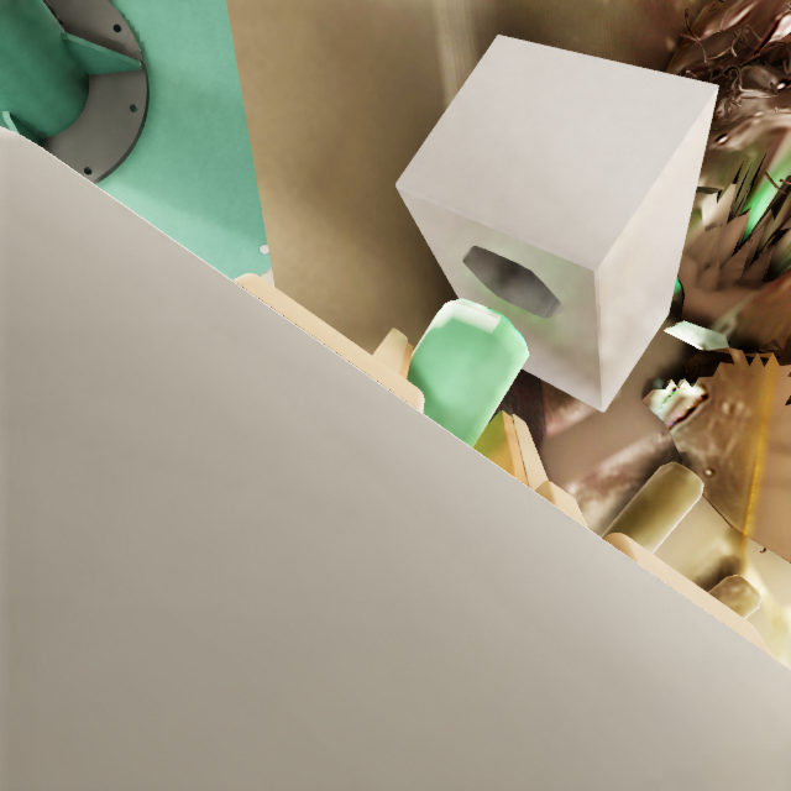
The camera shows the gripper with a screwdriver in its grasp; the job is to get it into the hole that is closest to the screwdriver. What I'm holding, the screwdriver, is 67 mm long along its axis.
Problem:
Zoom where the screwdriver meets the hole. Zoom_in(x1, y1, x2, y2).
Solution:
zoom_in(370, 190, 620, 440)
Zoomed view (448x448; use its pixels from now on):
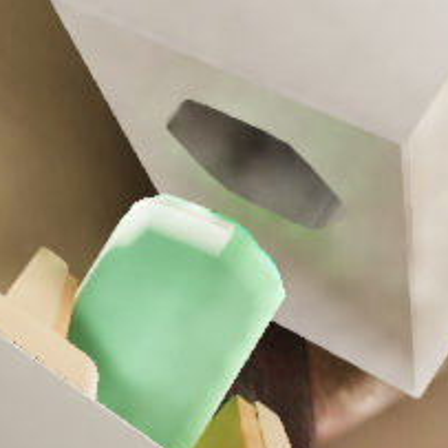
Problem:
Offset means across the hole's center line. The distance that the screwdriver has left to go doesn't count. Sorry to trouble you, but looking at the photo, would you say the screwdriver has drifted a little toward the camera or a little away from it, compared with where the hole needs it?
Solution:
away
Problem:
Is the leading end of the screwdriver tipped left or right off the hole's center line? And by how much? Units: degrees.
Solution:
2° left
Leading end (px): (211, 239)
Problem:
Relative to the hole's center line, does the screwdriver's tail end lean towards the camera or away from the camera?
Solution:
Towards
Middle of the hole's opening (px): (253, 168)
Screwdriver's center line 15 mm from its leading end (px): (154, 331)
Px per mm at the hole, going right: 8.5
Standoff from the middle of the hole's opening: 6.2 mm
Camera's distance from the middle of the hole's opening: 12.1 cm
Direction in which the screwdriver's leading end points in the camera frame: [0.53, -0.82, 0.23]
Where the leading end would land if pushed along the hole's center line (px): (237, 200)
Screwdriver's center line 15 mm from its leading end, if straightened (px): (148, 334)
